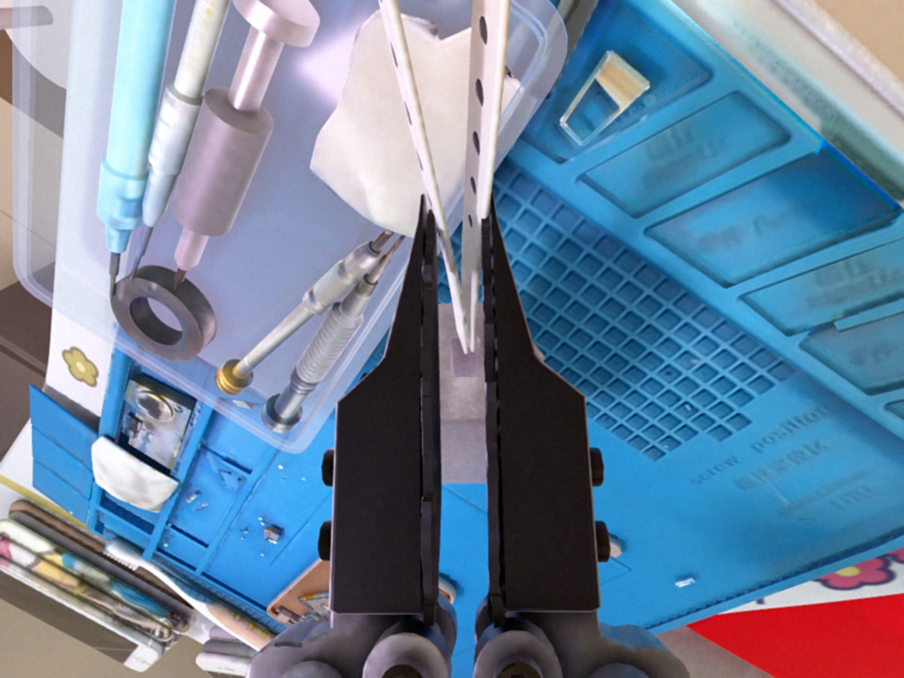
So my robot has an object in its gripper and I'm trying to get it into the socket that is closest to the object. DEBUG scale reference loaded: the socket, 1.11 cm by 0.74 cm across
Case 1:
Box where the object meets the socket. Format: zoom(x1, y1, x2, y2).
zoom(370, 230, 550, 410)
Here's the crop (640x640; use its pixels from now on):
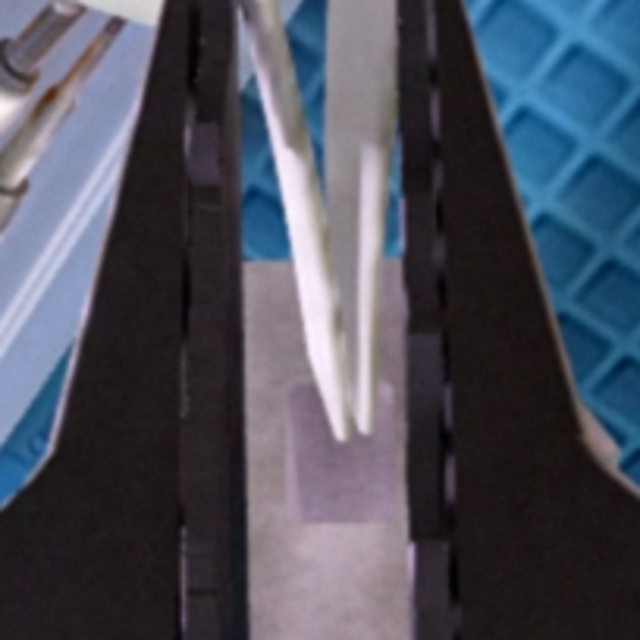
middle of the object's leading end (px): [342, 389]
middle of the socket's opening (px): [340, 451]
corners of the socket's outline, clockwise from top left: [287, 383], [393, 381], [396, 522], [284, 524]
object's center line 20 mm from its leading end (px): [331, 227]
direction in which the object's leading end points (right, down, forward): [0.06, 0.47, 0.88]
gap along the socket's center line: 2.7 mm
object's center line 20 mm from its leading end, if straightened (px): [329, 206]
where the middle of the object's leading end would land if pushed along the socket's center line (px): [343, 410]
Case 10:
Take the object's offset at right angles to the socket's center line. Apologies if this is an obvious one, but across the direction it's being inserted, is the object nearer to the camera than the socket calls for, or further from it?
further
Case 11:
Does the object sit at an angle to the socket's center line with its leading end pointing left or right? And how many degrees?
0°
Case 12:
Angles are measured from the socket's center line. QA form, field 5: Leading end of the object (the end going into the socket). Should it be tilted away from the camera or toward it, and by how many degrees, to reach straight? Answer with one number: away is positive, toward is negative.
-4°
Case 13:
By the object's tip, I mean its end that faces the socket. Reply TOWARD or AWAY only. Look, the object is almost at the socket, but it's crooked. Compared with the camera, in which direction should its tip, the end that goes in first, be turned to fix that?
TOWARD
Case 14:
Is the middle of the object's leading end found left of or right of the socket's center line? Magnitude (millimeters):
0.5 mm right
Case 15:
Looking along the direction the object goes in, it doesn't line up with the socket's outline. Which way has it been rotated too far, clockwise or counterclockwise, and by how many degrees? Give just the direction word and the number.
counterclockwise 16
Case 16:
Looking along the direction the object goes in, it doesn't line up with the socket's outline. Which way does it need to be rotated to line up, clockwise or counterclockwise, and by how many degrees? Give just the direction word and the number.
clockwise 16
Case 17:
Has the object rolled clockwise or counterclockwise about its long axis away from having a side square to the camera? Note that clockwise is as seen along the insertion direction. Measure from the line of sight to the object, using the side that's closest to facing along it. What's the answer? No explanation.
counterclockwise
